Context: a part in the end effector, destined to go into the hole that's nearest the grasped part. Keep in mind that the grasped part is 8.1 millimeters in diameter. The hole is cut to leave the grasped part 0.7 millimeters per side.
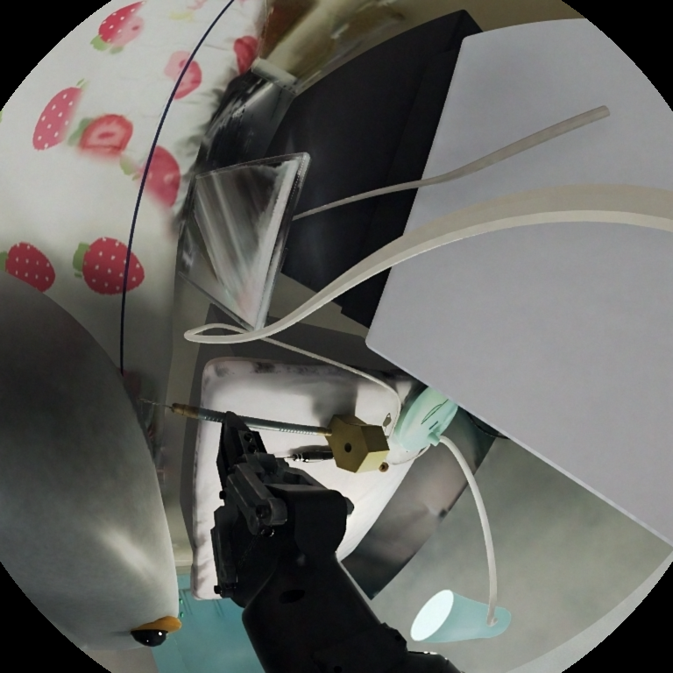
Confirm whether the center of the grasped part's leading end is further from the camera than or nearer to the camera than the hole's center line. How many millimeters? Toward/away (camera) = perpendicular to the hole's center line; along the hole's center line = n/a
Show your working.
Leading end at [330, 432], hole at [348, 447]
Gap along the axis ≈ 19.0 mm
Pushed straight in, it lands at [345, 432]
Its miss has a component of 1.9 px further from the camera
Scale that way ≈ 0.74 px/mm
Offset = 1.9 / 0.74 = 2.6 mm
Answer: Further, 2.6 mm

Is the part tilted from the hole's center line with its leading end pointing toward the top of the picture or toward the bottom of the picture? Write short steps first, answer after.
Leading end at [330, 432]
50 mm back along its center line: [283, 427]
If it were straight, that would be at [283, 430]
The difference has a component of 3.8 px toward the top of the picture
At about 1.22 px/mm, that's 3.8 / 1.22 = 3.1 mm
Its tail end leans asin(3.1 / 50) = 4° that way, so its leading end points toward the bottom of the picture
Answer: Down

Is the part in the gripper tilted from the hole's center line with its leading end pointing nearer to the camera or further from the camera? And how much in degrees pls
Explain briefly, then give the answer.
Leading end at [330, 432]
50 mm back along its center line: [283, 427]
If it were straight, that would be at [283, 430]
The difference has a component of 0.5 px further from the camera
At about 0.65 px/mm, that's 0.5 / 0.65 = 0.8 mm
Its tail end leans asin(0.8 / 50) = 1° that way, so its leading end points nearer to the camera
Answer: Nearer, 1°

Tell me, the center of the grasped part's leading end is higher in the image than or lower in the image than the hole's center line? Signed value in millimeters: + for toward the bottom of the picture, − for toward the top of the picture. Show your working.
Leading end at [330, 432], hole at [348, 447]
Gap along the axis ≈ 19.0 mm
Pushed straight in, it lands at [345, 432]
Its miss has a component of 15.5 px toward the top of the picture
Scale that way ≈ 1.03 px/mm
Offset = 15.5 / 1.03 = 15.0 mm
Answer: -15.0
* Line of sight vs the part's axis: 50°
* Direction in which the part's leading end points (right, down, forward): [0.75, 0.28, 0.60]
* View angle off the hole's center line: 45°
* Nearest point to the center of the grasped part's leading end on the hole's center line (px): [332, 448]
